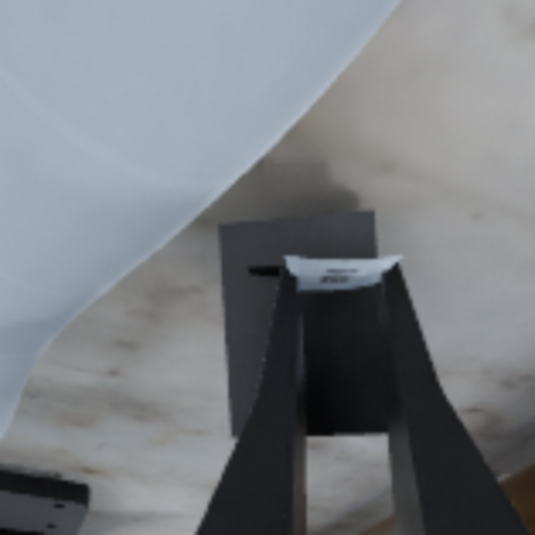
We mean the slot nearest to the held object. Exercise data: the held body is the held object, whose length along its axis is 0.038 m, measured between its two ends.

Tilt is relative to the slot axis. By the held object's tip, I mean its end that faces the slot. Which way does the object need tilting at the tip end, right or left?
Right

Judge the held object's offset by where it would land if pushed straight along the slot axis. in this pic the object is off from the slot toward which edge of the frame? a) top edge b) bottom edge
b

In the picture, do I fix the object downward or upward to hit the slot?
Fix it upward in the picture.

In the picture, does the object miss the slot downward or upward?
It misses downward in the picture.

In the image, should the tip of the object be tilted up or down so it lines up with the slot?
up

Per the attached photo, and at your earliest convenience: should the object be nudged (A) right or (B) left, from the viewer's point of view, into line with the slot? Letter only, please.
B

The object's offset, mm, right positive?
9.9 mm

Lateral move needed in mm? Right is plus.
-9.9 mm
